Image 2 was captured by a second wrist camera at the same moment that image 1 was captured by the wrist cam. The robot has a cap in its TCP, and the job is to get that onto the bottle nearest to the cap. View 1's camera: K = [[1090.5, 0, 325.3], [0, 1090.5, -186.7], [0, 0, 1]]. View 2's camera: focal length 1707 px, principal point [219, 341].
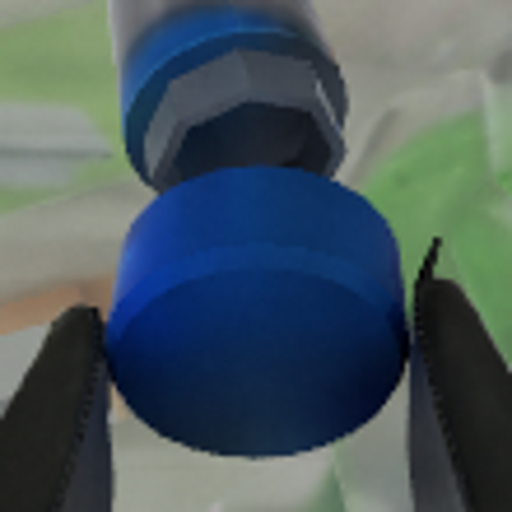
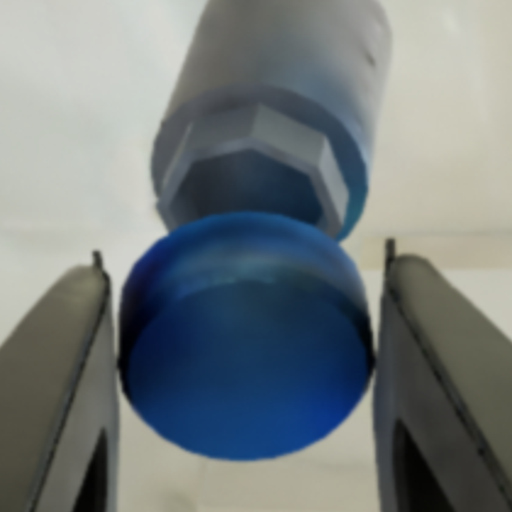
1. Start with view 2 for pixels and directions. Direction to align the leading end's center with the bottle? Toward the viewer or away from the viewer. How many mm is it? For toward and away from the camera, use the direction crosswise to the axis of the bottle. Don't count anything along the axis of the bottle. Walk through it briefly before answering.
View 2: leading end at [242, 312], bottle at [248, 216]
View 1: leading end at [260, 271], bottle at [249, 167]
Let g be the gap along the axis, d the offset away from view 2's camera, and s the offset to the right in view 2
s ≈ 2.1 mm
In view 2 it looks 9.8 mm out along the axis: 0.59 g + 0.8 d - 0.01 s = 9.8
In view 1 it looks 9.0 mm out along the axis: 0.72 g - 0.65 d - 0.25 s = 9.0
Solving: g = 14.6 mm, d = 1.5 mm
Answer: 1.5 mm toward
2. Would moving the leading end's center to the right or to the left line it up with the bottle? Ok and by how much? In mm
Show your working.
Leading end at [242, 312], bottle at [248, 216]
Gap along the axis ≈ 14.6 mm
Pushed straight on, it lands at [264, 231]
Its miss has a component of 18.7 px to the right
Scale that way ≈ 9.06 px/mm
Offset = 18.7 / 9.06 = 2.1 mm
Answer: 2.1 mm left
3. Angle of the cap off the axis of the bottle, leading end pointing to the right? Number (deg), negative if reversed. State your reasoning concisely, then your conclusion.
Leading end at [242, 312]
10 mm back along its center line: [247, 376]
If it were straight, that would be at [226, 374]
The difference has a component of 20.6 px to the right
At about 10.03 px/mm, that's 20.6 / 10.03 = 2.1 mm
Its back end leans asin(2.1 / 10) = 12° that way, so its leading end points to the left
Answer: -12
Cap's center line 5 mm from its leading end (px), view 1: [259, 318]
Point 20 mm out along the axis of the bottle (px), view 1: [291, 331]
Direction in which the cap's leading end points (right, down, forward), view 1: [-0.04, -0.45, 0.89]
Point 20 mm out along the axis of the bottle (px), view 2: [217, 329]
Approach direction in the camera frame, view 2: [0.17, -0.63, 0.76]
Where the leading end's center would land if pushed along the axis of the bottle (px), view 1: [233, 157]
